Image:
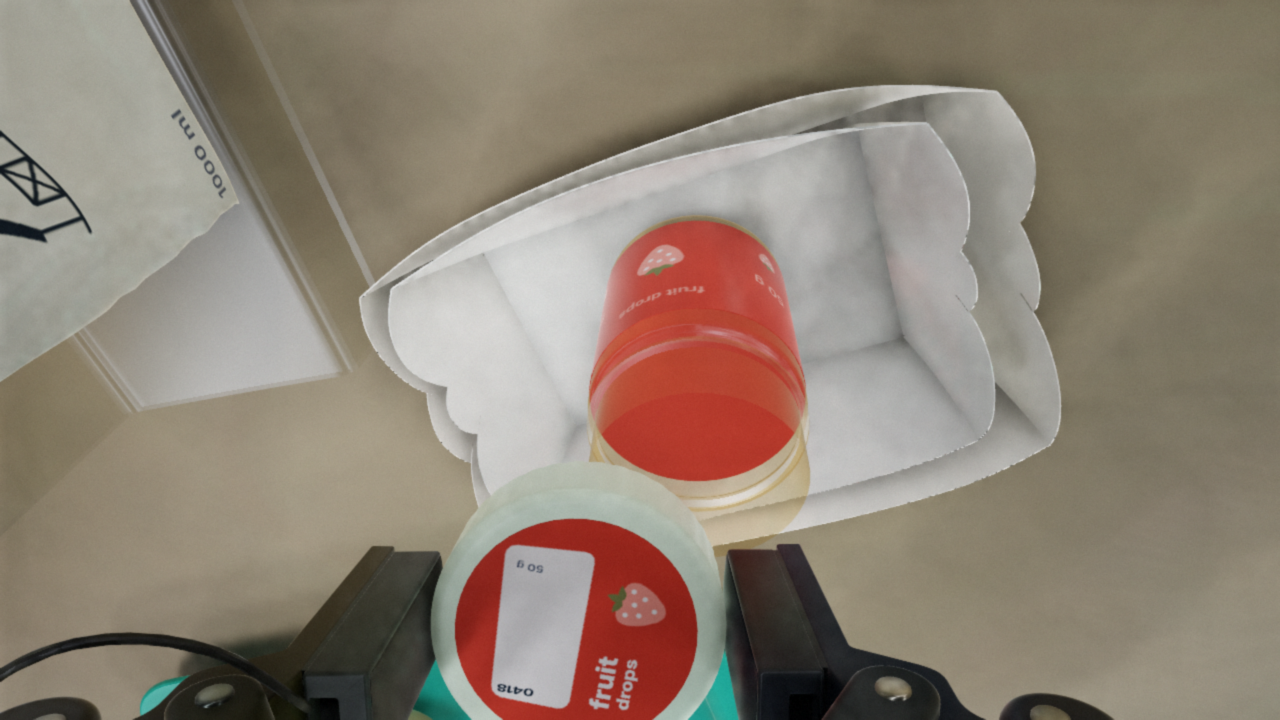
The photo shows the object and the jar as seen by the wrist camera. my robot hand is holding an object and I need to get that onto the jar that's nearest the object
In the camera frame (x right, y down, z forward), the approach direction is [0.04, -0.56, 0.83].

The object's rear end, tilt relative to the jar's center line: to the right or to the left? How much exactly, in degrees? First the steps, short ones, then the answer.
Leading end at (584, 590)
10 mm back along its center line: (580, 613)
If it were straight, that would be at (579, 631)
The difference has a component of 1.2 px to the right
At about 5.16 px/mm, that's 1.2 / 5.16 = 0.2 mm
Its rear end leans asin(0.2 / 10) = 1° that way, so its leading end points to the left
Final answer: 1° right
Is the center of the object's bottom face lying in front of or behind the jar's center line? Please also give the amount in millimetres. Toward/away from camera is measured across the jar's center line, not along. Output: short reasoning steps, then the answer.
Leading end at (584, 590), jar at (697, 482)
Gap along the axis ≈ 18.0 mm
Pushed straight on, it lands at (592, 525)
Its miss has a component of 49.1 px away from the viewer
Scale that way ≈ 3.32 px/mm
Offset = 49.1 / 3.32 = 14.8 mm
Final answer: 14.8 mm behind
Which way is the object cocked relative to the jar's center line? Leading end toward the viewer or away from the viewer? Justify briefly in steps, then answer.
If it were straight, the object would be seen about 51° from end-on
It's seen about 27° from end-on
Its rear end leans 51 - 27 = 24° toward the viewer, so its leading end points away from the viewer
Final answer: away
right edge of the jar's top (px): (810, 488)
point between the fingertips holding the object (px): (587, 574)
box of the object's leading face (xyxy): [449, 460, 718, 711]
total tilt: 24°
